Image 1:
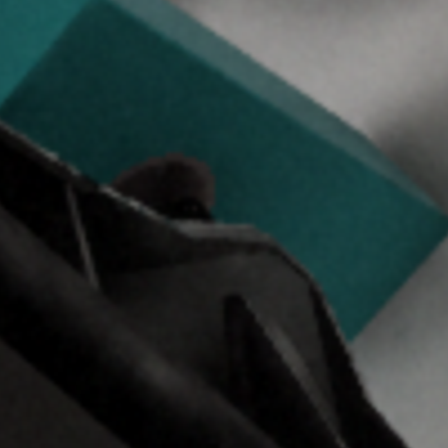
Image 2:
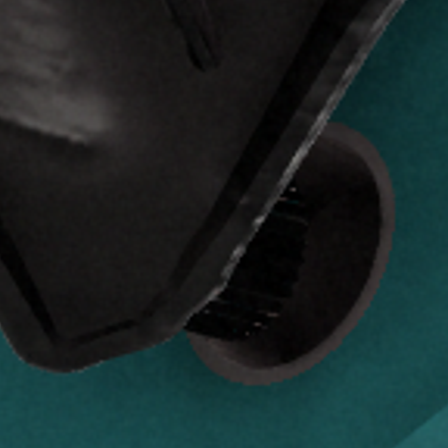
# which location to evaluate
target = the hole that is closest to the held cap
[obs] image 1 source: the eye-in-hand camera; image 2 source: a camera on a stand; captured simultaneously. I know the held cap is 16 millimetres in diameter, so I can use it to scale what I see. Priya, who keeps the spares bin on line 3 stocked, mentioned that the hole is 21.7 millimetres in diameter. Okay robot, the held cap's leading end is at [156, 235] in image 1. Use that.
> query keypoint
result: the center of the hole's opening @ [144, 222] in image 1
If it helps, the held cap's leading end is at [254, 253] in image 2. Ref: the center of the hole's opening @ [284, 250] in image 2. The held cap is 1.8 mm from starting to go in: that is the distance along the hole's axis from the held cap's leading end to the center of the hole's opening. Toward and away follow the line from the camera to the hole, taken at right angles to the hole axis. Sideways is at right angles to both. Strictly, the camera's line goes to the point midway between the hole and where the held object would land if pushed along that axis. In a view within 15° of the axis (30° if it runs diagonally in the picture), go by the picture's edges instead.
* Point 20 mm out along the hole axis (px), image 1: [219, 319]
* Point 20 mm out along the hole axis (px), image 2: [121, 172]
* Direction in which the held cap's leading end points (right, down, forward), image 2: [0.66, 0.25, 0.71]
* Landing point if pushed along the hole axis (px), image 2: [268, 260]
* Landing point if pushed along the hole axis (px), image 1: [150, 227]

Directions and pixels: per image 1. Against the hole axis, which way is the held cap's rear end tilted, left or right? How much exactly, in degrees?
Right, 2°

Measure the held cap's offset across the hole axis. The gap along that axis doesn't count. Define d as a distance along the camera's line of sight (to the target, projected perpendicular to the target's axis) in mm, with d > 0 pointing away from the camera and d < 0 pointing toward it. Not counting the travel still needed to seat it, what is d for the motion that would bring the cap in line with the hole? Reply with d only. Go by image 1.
-1.9

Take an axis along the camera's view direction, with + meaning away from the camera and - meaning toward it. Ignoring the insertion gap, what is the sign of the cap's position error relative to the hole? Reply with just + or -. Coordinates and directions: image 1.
+

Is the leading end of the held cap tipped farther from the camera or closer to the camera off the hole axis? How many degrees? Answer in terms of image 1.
Closer, 11°

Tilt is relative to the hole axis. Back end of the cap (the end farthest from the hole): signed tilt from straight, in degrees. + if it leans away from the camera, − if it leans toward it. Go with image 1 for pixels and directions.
11°

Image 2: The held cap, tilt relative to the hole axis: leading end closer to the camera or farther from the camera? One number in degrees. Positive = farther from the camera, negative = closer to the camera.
-7

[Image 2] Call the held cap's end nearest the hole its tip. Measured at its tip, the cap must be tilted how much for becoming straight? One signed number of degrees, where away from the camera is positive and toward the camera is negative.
+7°

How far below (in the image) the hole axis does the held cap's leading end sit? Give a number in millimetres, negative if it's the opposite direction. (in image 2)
1.4

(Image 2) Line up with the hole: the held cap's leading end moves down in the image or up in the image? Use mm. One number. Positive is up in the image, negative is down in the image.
1.4
